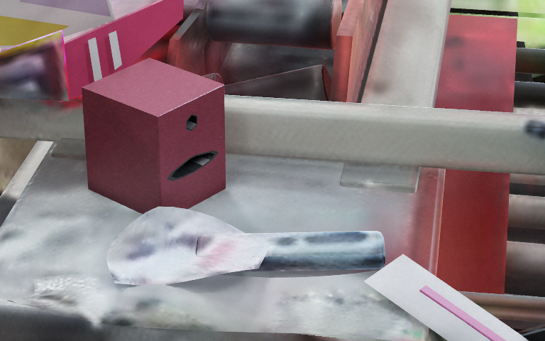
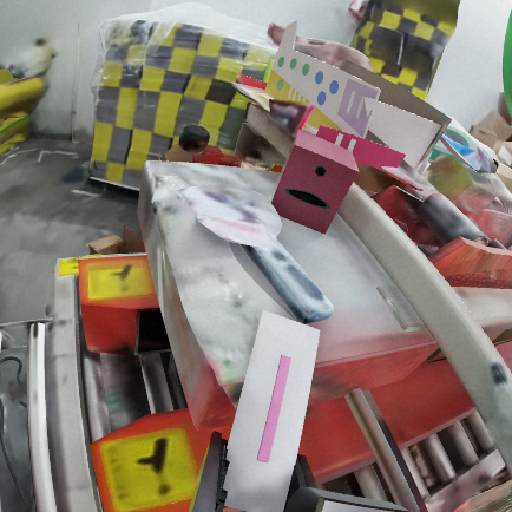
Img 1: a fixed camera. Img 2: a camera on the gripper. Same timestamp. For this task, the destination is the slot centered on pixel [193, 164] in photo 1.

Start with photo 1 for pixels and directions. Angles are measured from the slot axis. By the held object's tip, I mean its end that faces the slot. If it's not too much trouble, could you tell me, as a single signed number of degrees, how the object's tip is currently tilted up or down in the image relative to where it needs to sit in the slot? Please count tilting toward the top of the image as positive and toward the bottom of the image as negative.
+12°

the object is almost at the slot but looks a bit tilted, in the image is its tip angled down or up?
its tip is angled up.

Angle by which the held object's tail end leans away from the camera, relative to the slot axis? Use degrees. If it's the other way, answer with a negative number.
9

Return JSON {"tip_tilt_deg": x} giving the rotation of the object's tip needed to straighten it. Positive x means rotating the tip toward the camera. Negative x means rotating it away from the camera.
{"tip_tilt_deg": -9}

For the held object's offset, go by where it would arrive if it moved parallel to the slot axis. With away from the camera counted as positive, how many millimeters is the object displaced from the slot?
10.2 mm

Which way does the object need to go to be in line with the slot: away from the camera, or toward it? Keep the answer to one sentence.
It needs to go toward the camera.

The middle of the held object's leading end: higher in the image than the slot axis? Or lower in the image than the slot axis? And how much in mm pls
lower, 10.6 mm

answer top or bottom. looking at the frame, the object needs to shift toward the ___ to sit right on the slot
top
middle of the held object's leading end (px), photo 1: (383, 267)
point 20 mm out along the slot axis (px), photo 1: (223, 177)
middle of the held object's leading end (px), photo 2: (292, 320)
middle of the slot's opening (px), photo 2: (308, 197)
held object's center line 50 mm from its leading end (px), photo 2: (270, 419)
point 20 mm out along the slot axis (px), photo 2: (307, 209)
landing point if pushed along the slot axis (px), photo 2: (302, 214)
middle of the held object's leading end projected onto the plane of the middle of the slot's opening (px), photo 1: (196, 189)

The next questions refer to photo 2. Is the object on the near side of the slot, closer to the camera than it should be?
No
